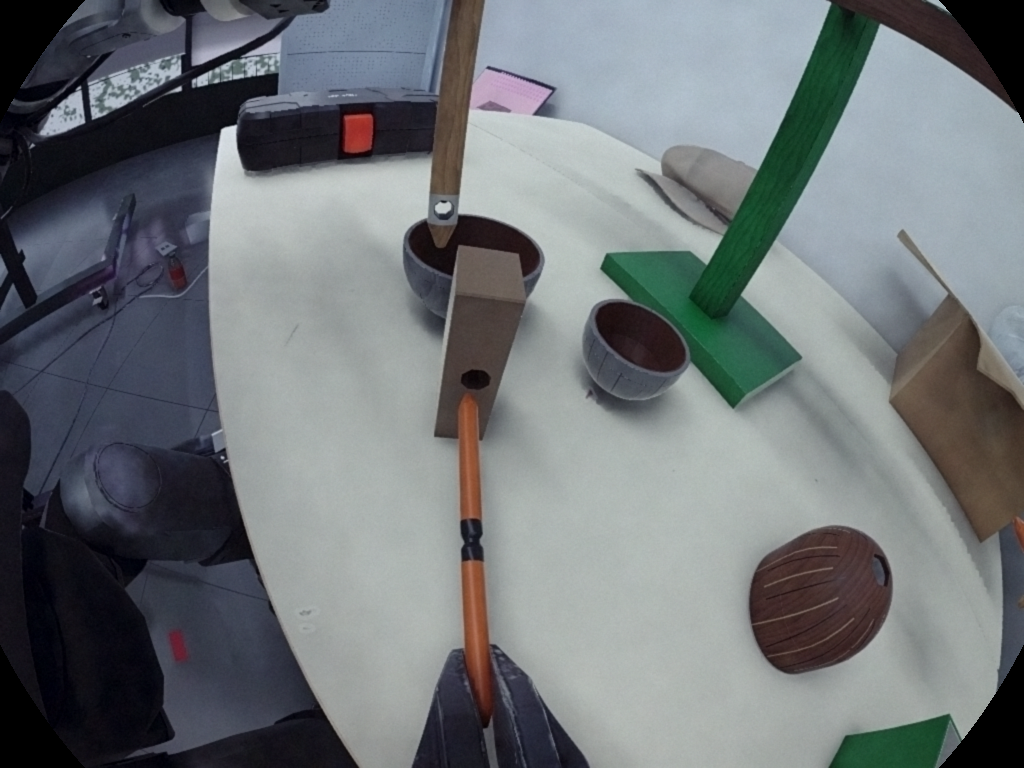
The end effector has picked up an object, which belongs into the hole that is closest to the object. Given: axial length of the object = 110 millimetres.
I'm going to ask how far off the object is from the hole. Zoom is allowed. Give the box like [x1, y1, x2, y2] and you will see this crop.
[420, 340, 560, 480]
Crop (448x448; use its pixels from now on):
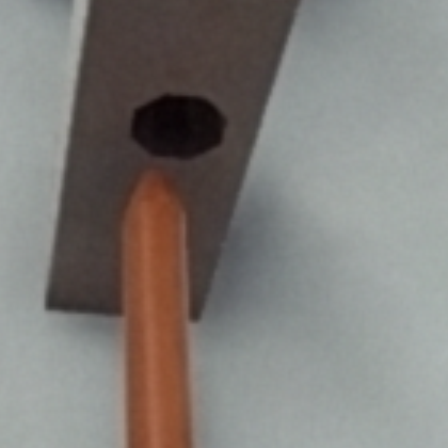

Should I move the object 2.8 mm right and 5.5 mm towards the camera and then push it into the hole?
Yes. It's already straight, so go ahead.

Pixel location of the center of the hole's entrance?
(178, 127)

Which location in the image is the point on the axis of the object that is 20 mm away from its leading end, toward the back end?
(156, 326)

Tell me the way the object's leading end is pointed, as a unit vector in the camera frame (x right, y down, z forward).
[-0.08, -0.77, 0.63]

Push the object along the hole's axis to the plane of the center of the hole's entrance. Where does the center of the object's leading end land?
(153, 159)
